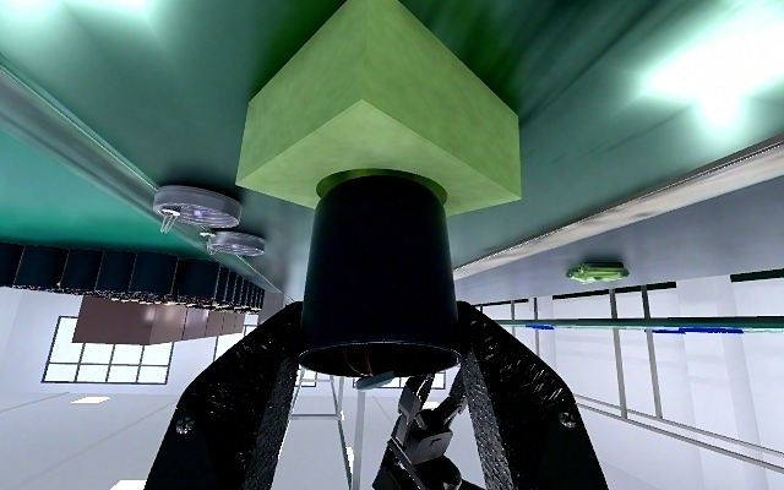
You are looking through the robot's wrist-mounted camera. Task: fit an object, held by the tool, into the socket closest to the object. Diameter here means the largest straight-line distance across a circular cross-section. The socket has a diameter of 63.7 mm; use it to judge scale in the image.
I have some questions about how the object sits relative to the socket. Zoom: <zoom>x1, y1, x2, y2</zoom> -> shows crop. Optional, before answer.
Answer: <zoom>180, 80, 560, 460</zoom>
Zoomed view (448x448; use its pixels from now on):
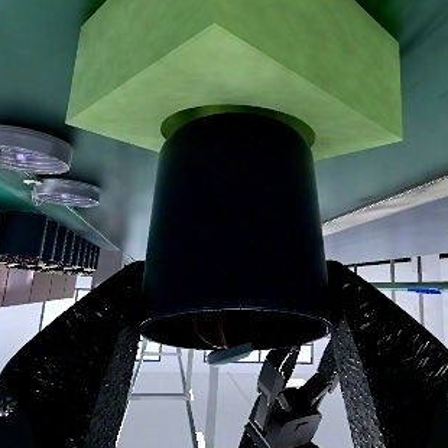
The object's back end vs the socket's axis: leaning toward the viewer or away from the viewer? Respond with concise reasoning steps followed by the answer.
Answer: If it were straight, the object would be seen about 72° from end-on
It's seen about 54° from end-on
Its back end leans 72 - 54 = 18° toward the viewer, so its leading end points away from the viewer
Final answer: toward
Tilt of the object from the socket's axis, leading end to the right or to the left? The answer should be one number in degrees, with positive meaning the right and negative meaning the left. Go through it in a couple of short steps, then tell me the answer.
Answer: Leading end at (236, 162)
50 mm back along its center line: (236, 278)
If it were straight, that would be at (229, 285)
The difference has a component of 6.3 px to the right
At about 2.73 px/mm, that's 6.3 / 2.73 = 2.3 mm
Its back end leans asin(2.3 / 50) = 3° that way, so its leading end points to the left
Final answer: -3
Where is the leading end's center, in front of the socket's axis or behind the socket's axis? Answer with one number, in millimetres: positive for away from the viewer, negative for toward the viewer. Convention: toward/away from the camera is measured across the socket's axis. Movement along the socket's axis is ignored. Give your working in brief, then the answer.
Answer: Leading end at (236, 162), socket at (238, 138)
Gap along the axis ≈ 10.2 mm
Pushed straight in, it lands at (237, 139)
Its miss has a component of 0.6 px away from the viewer
Scale that way ≈ 0.86 px/mm
Offset = 0.6 / 0.86 = 0.7 mm
Final answer: 0.7
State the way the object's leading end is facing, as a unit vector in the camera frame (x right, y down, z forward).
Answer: [-0.02, -0.86, 0.52]
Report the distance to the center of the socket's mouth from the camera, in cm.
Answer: 17.0 cm
